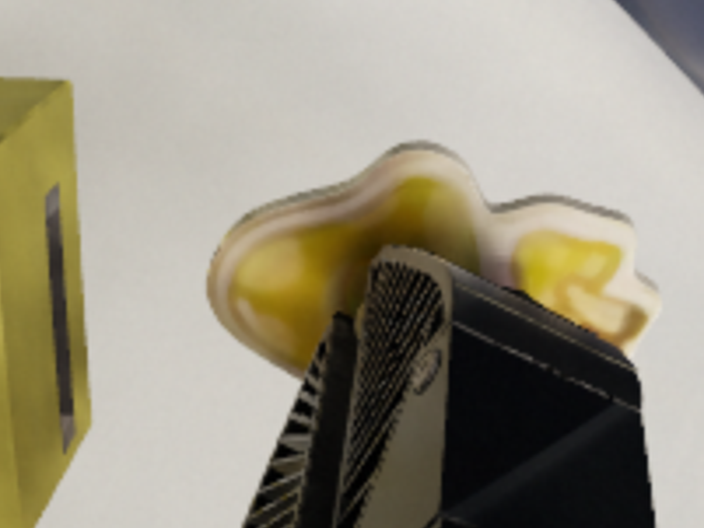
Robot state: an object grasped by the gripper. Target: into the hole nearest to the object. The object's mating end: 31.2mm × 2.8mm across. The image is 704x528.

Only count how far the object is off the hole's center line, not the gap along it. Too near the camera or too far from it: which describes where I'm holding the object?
Too far from it.
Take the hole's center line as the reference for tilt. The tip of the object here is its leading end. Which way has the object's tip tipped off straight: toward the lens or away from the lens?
Away from the lens, by 2°.
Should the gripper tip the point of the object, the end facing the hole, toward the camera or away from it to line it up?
Toward the camera
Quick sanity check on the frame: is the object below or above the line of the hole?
Above
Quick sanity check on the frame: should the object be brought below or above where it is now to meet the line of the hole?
Below
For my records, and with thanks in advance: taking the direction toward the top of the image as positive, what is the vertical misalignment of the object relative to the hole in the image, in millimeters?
+7 mm
